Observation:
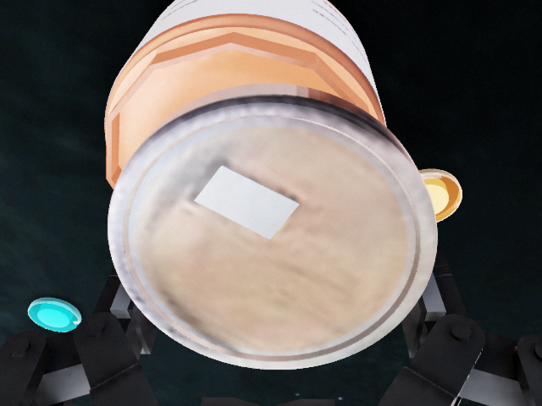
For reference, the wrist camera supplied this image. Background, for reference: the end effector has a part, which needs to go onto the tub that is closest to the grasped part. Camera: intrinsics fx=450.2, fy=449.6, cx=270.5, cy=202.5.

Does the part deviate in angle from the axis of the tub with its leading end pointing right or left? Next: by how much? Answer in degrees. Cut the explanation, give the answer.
right, 2°
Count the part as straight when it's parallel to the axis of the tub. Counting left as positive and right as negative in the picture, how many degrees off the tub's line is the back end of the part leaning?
2°
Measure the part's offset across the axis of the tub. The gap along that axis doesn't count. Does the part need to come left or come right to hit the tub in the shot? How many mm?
Left, 10.0 mm
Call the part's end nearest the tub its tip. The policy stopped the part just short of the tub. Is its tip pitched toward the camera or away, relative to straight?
Its tip is pitched away from the camera.
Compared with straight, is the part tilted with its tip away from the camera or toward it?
It's tilted with its tip away from the camera.
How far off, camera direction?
10.1 mm too far from the camera.
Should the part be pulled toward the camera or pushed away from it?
pulled
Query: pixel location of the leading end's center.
(271, 235)
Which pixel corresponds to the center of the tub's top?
(242, 179)
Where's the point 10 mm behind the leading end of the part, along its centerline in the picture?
(269, 256)
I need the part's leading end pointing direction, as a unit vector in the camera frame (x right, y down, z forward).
[0.05, -0.48, 0.87]
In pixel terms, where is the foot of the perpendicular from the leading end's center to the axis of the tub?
(238, 204)
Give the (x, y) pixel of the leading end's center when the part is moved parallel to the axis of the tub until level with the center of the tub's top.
(273, 209)
